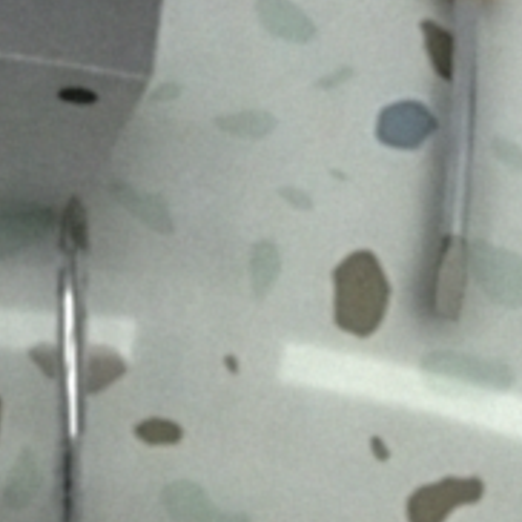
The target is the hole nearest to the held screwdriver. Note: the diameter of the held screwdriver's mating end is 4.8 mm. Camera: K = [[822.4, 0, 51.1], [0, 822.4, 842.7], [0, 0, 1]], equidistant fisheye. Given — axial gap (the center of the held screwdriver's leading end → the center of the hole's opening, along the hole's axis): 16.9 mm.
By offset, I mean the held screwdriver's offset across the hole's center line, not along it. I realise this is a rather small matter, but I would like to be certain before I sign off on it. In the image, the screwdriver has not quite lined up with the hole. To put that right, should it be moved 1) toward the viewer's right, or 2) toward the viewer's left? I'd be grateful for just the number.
2
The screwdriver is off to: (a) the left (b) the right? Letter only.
b
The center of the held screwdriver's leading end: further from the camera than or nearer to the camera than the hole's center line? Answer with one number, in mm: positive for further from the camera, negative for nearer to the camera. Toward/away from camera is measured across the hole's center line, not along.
4
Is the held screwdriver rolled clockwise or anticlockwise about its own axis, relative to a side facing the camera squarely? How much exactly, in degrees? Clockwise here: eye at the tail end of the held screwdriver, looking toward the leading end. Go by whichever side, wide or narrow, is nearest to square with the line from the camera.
Unclear from this view: probably between 21.0° clockwise and 22.0° anticlockwise. I'd look again from closer, or from another side.
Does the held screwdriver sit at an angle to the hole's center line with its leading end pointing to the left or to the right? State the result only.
Left
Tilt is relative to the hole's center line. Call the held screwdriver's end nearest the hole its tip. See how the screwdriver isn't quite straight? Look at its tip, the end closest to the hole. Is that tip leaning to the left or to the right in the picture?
Left
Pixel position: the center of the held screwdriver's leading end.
[74, 195]
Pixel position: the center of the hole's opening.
[77, 96]
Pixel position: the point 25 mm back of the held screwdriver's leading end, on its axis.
[71, 340]
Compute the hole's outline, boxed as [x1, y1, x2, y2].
[55, 86, 99, 105]
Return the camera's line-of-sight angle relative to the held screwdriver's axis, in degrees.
66.3
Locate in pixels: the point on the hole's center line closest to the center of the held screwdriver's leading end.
[63, 185]
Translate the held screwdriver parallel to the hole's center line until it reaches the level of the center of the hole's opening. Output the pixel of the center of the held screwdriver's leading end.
[87, 108]
